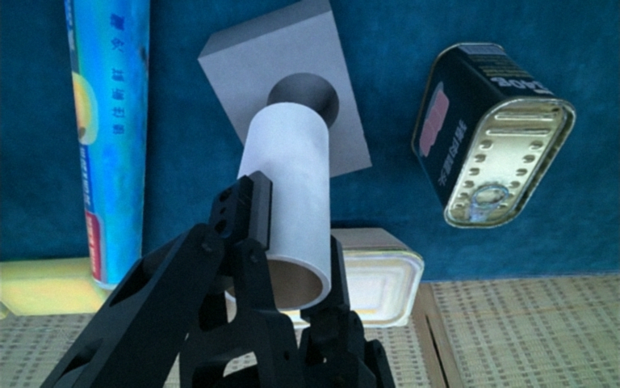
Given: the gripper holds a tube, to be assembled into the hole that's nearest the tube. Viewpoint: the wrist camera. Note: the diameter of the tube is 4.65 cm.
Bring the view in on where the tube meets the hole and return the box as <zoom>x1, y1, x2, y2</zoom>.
<zoom>100, 38, 450, 388</zoom>
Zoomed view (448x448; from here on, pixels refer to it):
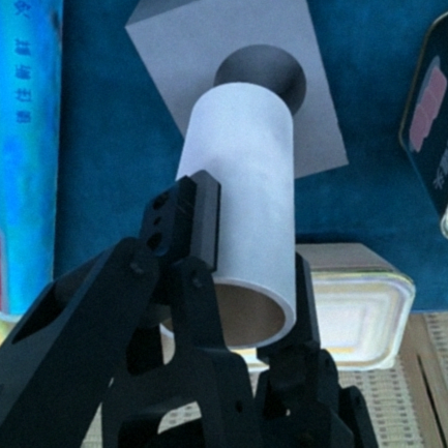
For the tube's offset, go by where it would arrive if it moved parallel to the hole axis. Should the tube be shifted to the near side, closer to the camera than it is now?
Yes
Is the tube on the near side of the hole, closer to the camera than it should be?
No
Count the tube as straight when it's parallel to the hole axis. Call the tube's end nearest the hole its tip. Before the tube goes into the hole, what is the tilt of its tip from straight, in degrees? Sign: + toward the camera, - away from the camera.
+7°
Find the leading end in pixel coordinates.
(241, 126)
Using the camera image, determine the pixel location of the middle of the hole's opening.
(260, 89)
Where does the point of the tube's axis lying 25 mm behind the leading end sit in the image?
(237, 163)
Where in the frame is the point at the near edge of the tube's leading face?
(240, 82)
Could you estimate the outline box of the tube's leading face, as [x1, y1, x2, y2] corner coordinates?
[190, 82, 292, 163]
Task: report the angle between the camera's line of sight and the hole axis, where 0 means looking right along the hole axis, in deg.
27
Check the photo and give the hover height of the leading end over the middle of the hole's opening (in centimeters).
3.28
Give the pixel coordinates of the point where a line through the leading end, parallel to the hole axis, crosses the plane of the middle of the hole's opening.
(242, 92)
